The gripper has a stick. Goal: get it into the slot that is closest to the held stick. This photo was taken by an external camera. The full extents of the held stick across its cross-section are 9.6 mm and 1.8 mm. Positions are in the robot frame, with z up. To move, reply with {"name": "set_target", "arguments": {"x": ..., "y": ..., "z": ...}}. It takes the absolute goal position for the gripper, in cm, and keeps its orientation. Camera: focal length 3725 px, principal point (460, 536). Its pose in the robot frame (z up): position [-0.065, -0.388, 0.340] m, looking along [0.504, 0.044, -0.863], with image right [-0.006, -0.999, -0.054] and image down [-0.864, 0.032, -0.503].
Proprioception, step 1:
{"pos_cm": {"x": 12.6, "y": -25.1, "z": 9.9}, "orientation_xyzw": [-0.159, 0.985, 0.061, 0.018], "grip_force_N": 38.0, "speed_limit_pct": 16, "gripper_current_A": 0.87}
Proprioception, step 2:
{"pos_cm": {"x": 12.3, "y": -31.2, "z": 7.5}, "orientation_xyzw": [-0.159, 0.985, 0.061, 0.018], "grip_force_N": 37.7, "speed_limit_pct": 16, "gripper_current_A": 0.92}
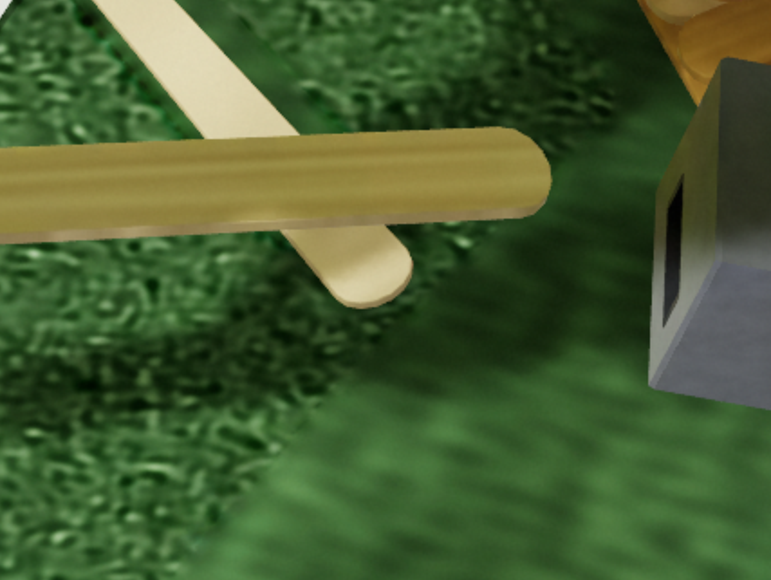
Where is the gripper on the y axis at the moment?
-31.2
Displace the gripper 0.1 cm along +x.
{"name": "set_target", "arguments": {"x": 12.4, "y": -31.2, "z": 7.5}}
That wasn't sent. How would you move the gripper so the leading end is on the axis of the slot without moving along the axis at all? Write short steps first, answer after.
Now at {"x": 12.3, "y": -31.2, "z": 7.5}
Move by {"x": -0.4, "y": 0.1, "z": -0.3}
x: 12.3 - 0.4 = 11.9
y: -31.2 + 0.1 = -31.1
z: 7.5 - 0.3 = 7.2
So: {"name": "set_target", "arguments": {"x": 11.9, "y": -31.1, "z": 7.2}}
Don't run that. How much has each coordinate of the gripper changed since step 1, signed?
{"x": -0.3, "y": -6.1, "z": -2.4}
